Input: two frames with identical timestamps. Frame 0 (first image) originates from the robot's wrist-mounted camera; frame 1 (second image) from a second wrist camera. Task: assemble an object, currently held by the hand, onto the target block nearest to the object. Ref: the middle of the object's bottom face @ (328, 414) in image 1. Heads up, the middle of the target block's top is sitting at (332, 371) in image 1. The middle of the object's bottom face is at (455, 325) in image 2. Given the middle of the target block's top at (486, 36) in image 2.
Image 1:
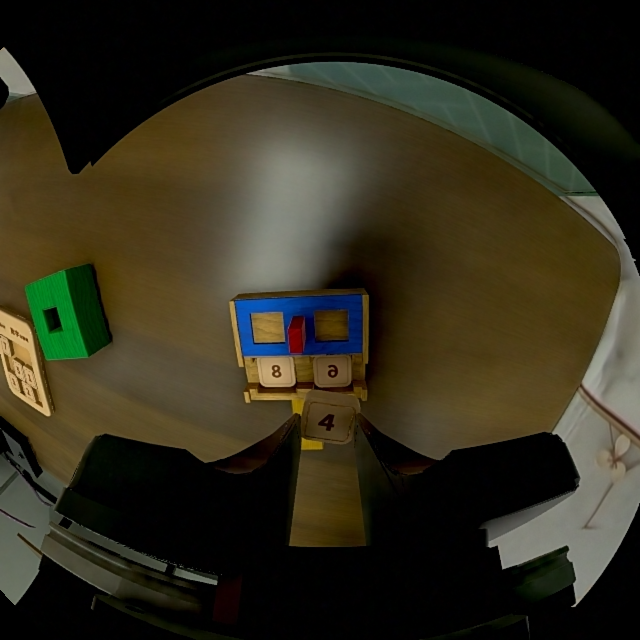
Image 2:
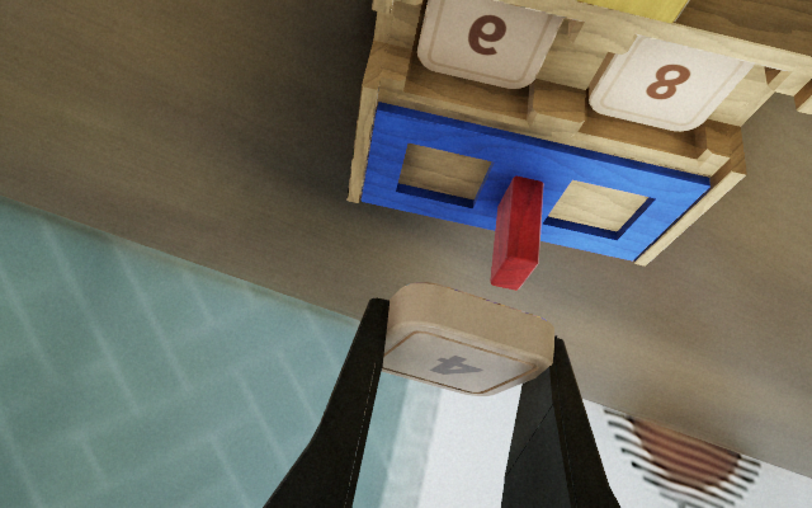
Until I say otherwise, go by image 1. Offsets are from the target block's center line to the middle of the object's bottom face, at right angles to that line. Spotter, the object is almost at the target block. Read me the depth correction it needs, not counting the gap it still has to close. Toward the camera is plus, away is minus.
-9 mm
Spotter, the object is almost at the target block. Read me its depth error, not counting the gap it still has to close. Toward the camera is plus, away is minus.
+9 mm
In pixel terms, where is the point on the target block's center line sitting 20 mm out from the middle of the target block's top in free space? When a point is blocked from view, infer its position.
(333, 385)
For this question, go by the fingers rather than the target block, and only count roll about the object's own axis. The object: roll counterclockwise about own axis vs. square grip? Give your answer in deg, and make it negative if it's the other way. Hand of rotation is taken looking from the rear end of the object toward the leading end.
-12
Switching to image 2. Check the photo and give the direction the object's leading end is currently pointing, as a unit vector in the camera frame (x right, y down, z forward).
[0.16, -0.87, 0.47]
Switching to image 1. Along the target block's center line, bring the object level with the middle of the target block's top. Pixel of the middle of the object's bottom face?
(328, 360)
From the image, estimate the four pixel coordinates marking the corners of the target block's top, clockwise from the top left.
(312, 354), (351, 352), (351, 386), (314, 388)
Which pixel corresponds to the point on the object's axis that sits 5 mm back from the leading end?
(328, 419)
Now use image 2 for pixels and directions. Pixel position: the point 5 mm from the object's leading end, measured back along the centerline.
(452, 352)
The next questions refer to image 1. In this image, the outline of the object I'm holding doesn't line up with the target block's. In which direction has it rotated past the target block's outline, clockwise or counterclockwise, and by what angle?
Clockwise, 13°.
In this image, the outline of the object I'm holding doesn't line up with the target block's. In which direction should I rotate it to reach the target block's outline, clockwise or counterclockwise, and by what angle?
Counterclockwise, 13°.
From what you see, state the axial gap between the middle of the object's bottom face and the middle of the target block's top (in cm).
6.4 cm
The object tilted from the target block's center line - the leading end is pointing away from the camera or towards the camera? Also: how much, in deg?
Away, 1 degree
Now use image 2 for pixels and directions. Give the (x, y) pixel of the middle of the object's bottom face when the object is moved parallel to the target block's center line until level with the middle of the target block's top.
(488, 67)
